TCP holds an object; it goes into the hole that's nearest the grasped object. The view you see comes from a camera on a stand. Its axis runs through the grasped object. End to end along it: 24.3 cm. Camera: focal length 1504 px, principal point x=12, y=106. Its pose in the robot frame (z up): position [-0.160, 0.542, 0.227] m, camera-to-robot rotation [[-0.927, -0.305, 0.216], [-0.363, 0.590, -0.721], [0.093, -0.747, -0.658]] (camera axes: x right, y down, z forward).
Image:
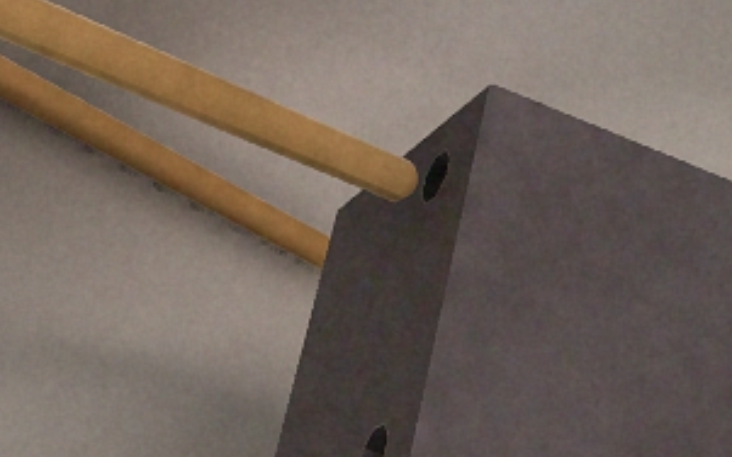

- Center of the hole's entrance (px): x=435, y=176
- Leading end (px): x=410, y=185
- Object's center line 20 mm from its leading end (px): x=252, y=117
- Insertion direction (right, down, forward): [0.93, 0.37, 0.05]
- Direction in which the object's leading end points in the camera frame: [0.91, 0.38, 0.19]
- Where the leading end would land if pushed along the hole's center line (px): x=435, y=195
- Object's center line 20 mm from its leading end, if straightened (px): x=244, y=118
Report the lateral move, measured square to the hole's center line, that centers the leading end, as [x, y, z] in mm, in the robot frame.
[0.5, -3.0, 0.0]
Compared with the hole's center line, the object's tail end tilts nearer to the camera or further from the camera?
Nearer
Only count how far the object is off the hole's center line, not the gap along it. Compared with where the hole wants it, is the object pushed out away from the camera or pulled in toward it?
Pulled in
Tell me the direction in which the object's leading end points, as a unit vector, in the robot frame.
[-0.91, -0.24, -0.32]
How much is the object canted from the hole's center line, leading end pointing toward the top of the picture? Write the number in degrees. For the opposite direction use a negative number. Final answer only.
-1
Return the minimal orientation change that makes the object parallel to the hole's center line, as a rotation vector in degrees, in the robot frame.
[0, 6, -6]
